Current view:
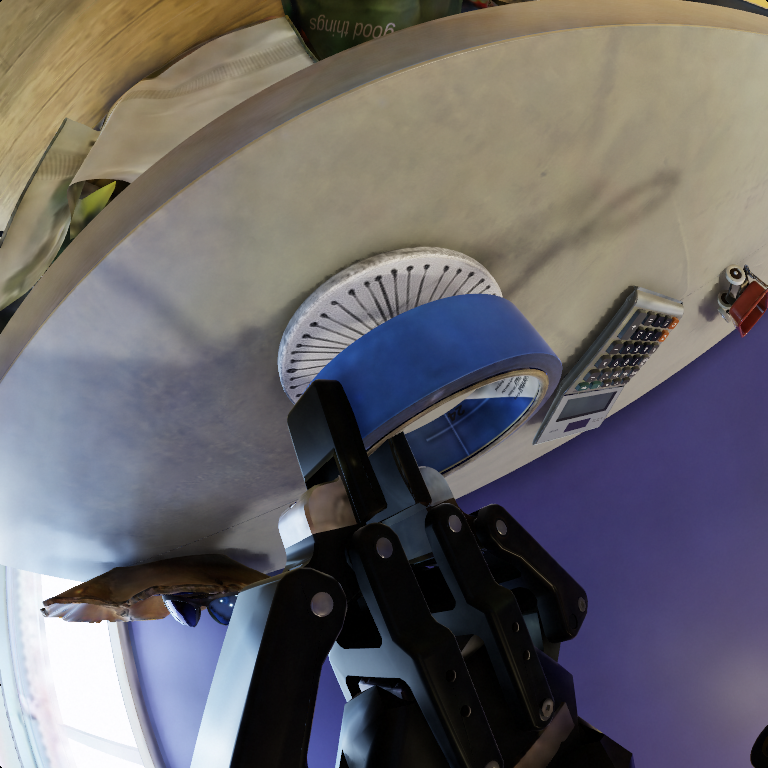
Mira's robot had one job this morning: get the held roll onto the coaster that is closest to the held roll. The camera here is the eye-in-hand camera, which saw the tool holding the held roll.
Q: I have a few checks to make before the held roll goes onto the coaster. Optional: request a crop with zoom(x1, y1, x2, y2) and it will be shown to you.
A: zoom(160, 120, 570, 530)
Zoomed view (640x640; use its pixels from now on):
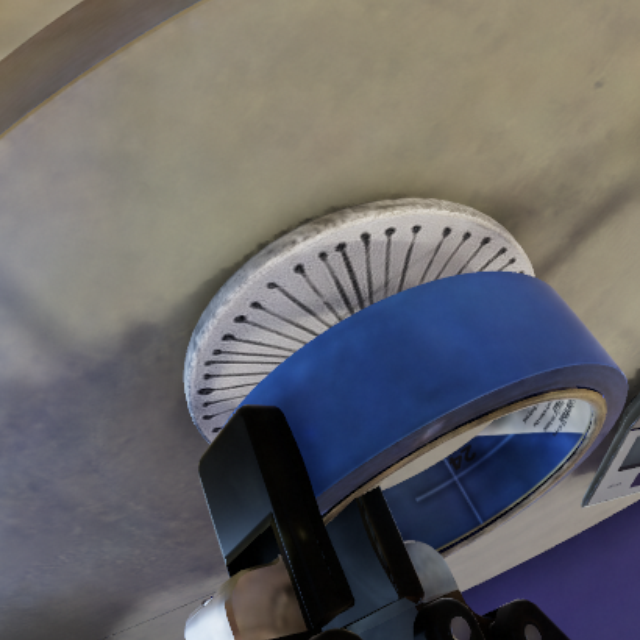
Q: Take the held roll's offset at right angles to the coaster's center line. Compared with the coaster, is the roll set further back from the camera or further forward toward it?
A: Further forward
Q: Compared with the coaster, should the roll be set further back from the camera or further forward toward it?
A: Further back
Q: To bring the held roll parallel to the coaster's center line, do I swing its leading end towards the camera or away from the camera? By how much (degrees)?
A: away, 5°
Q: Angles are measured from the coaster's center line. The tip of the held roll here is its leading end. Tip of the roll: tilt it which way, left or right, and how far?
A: 4° to the right
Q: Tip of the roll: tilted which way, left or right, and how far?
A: 4° to the left
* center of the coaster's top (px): [374, 369]
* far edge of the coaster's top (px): [412, 447]
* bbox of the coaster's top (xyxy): [186, 211, 537, 474]
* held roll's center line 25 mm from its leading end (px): [455, 506]
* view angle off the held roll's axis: 65°
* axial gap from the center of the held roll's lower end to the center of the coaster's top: 25 mm
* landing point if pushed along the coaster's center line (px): [368, 344]
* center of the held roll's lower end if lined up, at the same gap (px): [408, 441]
